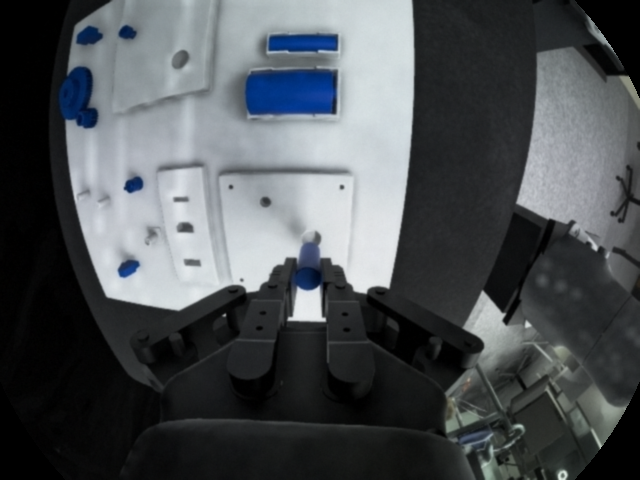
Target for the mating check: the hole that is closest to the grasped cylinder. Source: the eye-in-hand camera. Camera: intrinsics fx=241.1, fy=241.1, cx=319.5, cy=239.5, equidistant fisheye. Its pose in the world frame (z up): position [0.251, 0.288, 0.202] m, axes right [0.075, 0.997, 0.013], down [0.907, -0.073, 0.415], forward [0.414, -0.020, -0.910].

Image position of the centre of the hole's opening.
[311, 239]
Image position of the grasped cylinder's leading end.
[310, 251]
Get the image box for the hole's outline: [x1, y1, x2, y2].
[300, 229, 321, 248]
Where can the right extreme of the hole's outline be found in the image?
[321, 239]
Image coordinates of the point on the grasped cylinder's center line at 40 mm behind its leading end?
[308, 273]
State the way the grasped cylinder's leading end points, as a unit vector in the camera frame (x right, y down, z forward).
[-0.01, -0.30, 0.95]
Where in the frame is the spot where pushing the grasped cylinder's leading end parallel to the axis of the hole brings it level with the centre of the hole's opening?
[310, 242]
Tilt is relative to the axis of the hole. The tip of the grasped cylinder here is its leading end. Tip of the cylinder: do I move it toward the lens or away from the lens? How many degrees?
Toward the lens, 7°
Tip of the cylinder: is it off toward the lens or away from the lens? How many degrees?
Away from the lens, 7°
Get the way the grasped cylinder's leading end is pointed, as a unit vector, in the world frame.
[0.12, -0.01, -0.99]
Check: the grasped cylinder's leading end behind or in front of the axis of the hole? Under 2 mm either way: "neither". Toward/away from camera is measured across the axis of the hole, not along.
Behind
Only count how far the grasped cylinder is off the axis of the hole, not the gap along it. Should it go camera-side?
Yes.
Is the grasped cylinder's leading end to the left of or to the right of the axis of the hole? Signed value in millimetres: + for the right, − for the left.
-0.2
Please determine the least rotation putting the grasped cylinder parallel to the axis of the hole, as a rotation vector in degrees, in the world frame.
[0, 7, 0]
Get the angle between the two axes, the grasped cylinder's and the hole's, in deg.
7°
